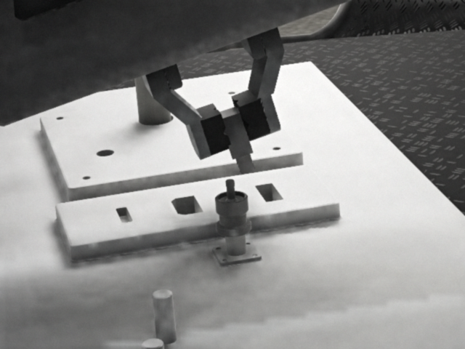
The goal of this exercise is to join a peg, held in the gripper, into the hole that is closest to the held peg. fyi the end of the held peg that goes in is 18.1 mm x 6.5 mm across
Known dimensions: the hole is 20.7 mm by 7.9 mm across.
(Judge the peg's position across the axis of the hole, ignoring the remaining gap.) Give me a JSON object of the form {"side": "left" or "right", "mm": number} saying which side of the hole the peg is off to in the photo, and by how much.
{"side": "left", "mm": 9.4}
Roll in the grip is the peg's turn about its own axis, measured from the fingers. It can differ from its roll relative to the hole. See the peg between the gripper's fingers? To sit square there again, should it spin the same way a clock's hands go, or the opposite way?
It should spin the opposite way to a clock's hands, by 6°.
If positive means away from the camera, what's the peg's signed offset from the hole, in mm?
-1.8 mm
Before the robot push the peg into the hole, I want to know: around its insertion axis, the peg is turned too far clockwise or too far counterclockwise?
Too far clockwise
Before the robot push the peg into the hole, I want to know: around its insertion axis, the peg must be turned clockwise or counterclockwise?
Counterclockwise
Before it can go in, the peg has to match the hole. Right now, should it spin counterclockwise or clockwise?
counterclockwise
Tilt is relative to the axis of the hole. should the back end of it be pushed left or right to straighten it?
right
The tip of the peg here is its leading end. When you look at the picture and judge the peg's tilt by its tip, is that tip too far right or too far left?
The tip is too far right.
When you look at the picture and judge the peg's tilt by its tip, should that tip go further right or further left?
The tip should go further left.
